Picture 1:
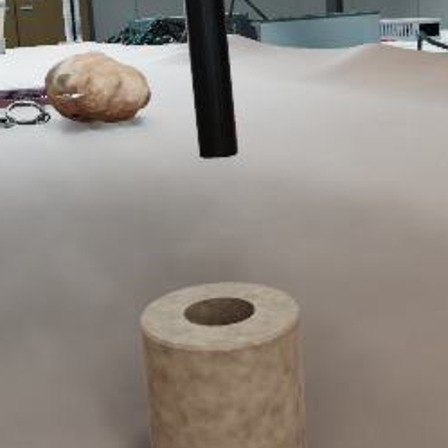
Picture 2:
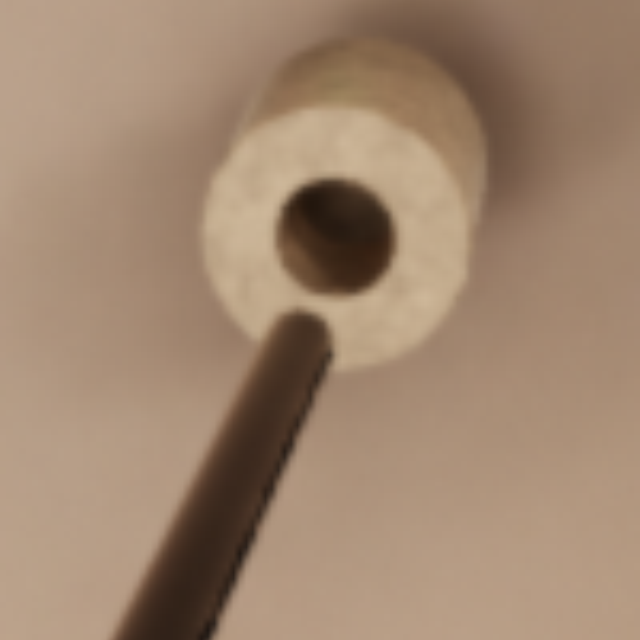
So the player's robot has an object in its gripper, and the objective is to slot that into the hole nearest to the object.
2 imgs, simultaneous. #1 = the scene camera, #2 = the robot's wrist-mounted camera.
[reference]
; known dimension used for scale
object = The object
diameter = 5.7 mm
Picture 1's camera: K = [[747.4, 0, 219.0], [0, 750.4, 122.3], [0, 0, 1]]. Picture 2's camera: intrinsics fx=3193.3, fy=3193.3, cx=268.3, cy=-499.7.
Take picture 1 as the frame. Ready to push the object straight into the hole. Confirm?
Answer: Yes. It's lined up and straight, so slide it straight in.
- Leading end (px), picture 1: x=218, y=154
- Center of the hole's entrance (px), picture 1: x=219, y=311
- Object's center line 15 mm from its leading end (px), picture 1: x=209, y=52
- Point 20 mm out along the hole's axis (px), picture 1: x=210, y=184
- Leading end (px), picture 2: x=300, y=344
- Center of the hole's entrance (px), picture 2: x=335, y=238
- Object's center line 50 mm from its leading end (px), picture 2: x=196, y=565
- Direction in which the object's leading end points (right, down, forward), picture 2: [0.15, -0.04, 0.99]
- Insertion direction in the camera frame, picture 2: [0.12, -0.06, 0.99]
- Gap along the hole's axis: 24.6 mm
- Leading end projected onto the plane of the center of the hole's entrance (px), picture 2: x=330, y=256
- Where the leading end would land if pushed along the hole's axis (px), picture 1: x=229, y=312
